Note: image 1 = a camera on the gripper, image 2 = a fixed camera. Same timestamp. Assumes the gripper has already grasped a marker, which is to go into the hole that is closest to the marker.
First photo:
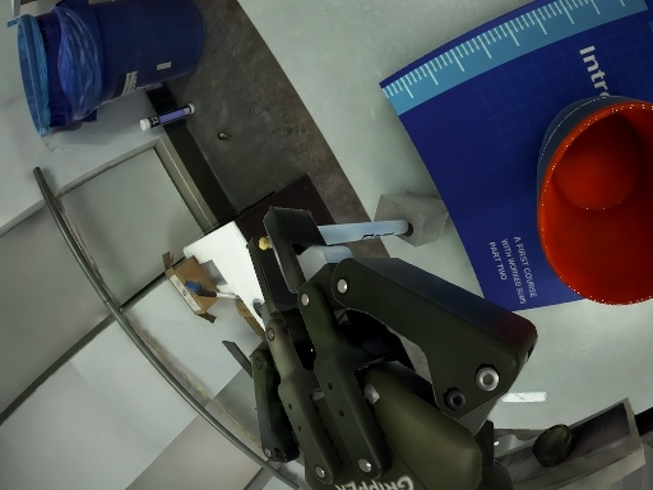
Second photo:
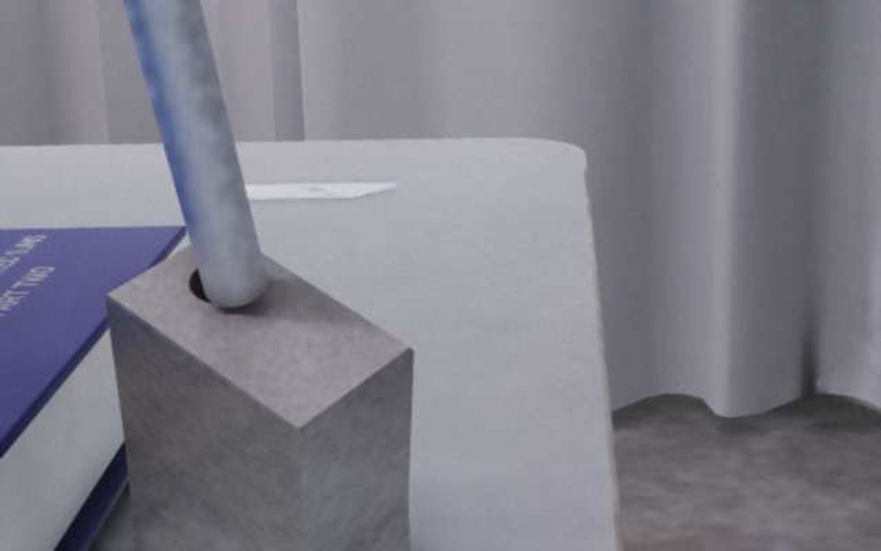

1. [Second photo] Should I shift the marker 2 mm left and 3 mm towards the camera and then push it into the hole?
Not yet. That move goes the wrong way. Tilt the marker's tail end 8° right, pivoting on its leading end. Move the marker 2 mm left and 3 mm away from the camera. Then push it straight in.
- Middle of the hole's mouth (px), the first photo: x=407, y=229
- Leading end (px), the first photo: x=402, y=226
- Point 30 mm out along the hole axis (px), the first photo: x=383, y=234
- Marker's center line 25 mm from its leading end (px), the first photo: x=386, y=228
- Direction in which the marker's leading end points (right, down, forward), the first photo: [0.66, -0.10, 0.74]
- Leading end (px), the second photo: x=236, y=288
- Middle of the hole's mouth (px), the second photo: x=223, y=281
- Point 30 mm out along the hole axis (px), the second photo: x=213, y=129
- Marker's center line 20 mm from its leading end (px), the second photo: x=211, y=191
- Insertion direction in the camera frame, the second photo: [-0.04, 0.77, 0.64]
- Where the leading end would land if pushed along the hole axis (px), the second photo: x=237, y=293
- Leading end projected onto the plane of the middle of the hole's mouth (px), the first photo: x=403, y=226

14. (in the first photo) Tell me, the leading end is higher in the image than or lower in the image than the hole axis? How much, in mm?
3 mm higher

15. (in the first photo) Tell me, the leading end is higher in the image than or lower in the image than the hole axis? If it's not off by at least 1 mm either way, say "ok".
Higher
